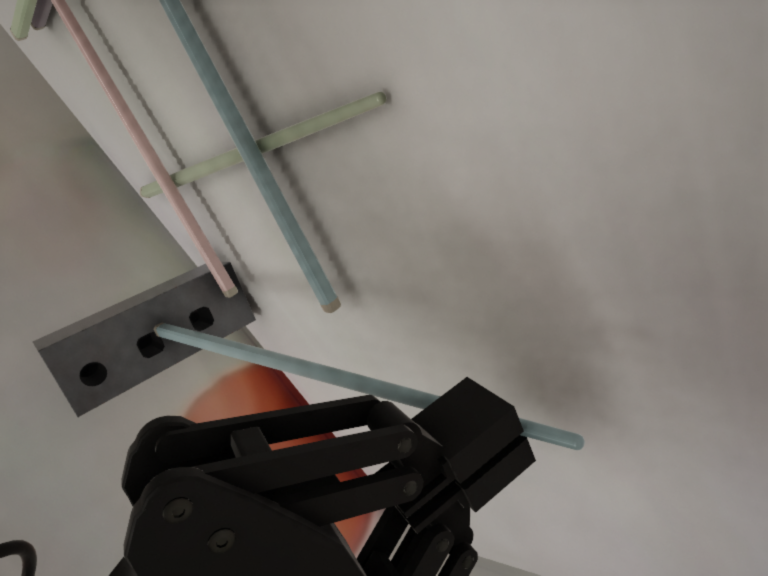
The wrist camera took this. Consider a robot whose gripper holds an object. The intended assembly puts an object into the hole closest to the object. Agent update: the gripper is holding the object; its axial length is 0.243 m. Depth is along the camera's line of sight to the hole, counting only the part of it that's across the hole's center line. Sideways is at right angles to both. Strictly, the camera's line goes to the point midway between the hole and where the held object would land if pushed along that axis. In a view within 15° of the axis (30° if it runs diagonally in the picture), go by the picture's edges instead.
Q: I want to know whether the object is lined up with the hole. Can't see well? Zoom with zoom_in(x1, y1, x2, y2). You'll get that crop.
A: zoom_in(100, 260, 210, 370)
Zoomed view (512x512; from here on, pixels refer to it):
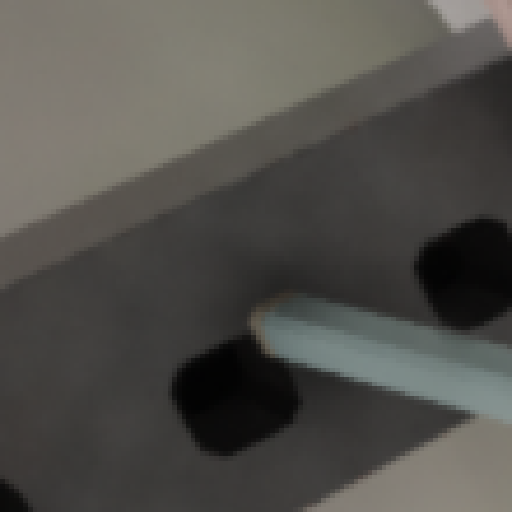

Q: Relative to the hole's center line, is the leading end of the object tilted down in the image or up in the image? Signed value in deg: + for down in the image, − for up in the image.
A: 3

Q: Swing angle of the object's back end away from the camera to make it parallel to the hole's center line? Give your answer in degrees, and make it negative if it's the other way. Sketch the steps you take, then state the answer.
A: If it were straight, the object would be seen about 16° from end-on
It's seen about 21° from end-on
Its back end leans 21 - 16 = 5° farther from the camera, so its leading end points closer to the camera
Answer: -5

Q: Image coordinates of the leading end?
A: (280, 323)

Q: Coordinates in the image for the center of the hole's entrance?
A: (236, 395)

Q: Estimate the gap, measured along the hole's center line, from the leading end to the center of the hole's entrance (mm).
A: 1.0

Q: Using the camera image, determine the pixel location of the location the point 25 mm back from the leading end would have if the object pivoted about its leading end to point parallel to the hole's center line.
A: (342, 348)

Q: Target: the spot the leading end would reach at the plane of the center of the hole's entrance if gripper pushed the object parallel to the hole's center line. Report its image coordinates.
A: (278, 322)
